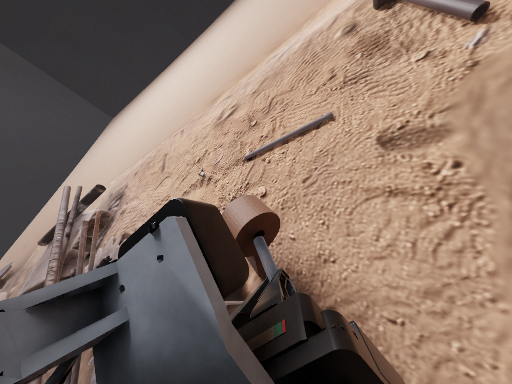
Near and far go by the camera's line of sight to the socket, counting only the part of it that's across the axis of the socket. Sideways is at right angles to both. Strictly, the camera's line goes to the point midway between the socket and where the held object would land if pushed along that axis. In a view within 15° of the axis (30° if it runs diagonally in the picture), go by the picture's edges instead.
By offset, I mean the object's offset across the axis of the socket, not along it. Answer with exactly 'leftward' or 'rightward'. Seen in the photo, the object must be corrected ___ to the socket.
rightward

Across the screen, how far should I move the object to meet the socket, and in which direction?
3.5 mm to the right

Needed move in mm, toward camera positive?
-5.5 mm

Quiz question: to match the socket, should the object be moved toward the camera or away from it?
Away from it

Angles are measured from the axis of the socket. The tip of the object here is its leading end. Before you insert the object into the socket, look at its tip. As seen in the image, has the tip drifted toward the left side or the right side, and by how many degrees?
The right side, 15 degrees
